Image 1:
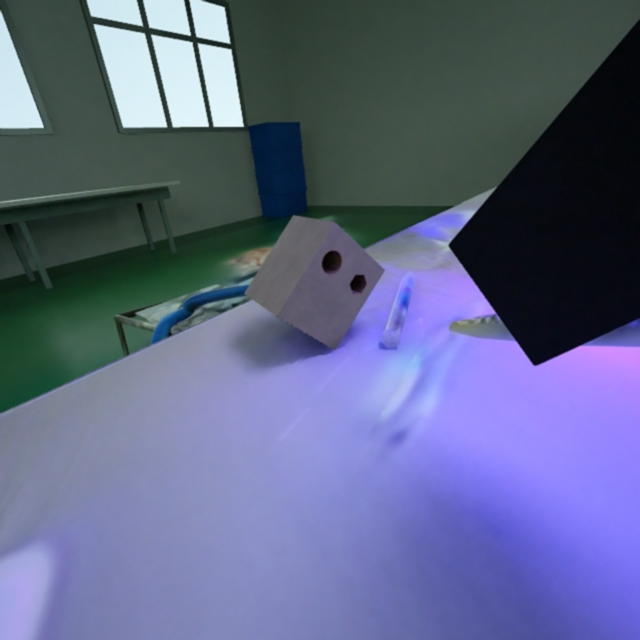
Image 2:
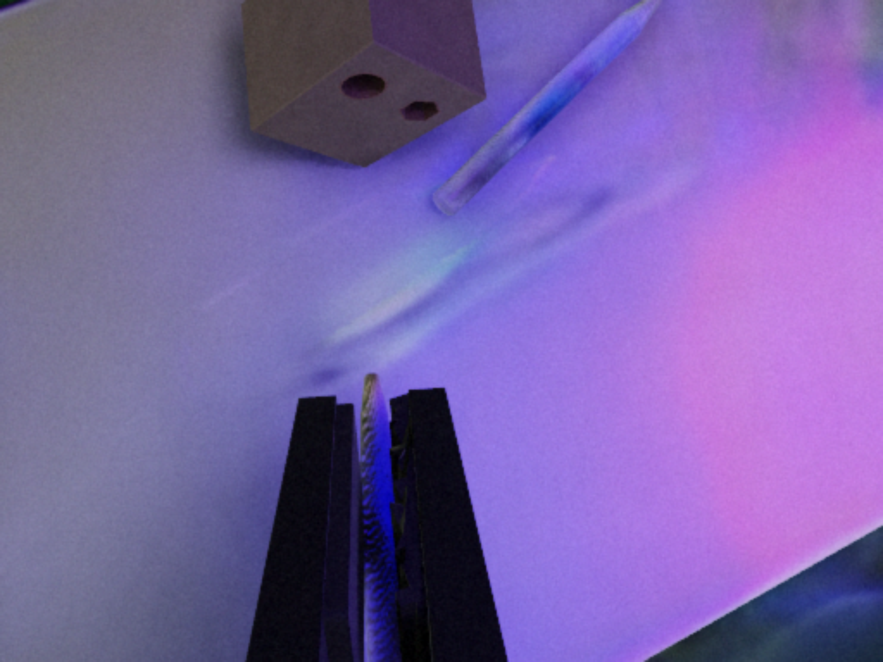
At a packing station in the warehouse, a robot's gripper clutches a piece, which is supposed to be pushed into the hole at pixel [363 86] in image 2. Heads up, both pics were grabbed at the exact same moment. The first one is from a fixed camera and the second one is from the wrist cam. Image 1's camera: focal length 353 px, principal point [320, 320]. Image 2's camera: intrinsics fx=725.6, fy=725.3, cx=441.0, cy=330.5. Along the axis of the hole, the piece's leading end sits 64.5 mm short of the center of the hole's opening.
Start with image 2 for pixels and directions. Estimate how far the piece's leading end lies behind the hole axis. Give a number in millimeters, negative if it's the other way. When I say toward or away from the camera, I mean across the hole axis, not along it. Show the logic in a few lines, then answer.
Image 2: leading end at [371, 374], hole at [363, 86]
Image 1: leading end at [452, 328], hole at [332, 262]
Let g be the gap along the axis, d the offset away from image 2's camera, and s the offset to the right in image 2
s ≈ -5.0 mm
In image 2 it looks 57.6 mm out along the axis: 0.85 g + 0.52 d + 0.01 s = 57.6
In image 1 it looks 6.7 mm across the axis (down is positive): 0.89 d - 0.45 s = 6.7
Solving: g = 64.8 mm, d = 5.0 mm
=> 5.0
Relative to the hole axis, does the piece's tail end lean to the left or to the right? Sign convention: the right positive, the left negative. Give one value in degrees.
-1
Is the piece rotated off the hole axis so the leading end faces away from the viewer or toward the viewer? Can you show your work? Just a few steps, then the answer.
If it were straight, the piece would be seen about 81° from end-on
It's seen about 59° from end-on
Its tail end leans 81 - 59 = 22° toward the viewer, so its leading end points away from the viewer
=> away
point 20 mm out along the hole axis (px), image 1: [362, 272]
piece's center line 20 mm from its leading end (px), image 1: [523, 326]
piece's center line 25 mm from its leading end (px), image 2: [379, 486]
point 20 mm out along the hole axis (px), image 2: [372, 168]
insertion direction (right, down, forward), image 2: [-0.12, -0.97, 0.21]
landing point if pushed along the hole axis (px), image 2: [342, 100]
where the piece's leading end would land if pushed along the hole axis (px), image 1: [322, 276]
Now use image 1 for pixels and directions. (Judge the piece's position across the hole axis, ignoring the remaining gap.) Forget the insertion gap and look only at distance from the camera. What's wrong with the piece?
Too close to the camera.
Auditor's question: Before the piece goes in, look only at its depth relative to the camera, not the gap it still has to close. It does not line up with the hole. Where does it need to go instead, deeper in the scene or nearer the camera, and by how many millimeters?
Deeper in the scene, 2.0 mm
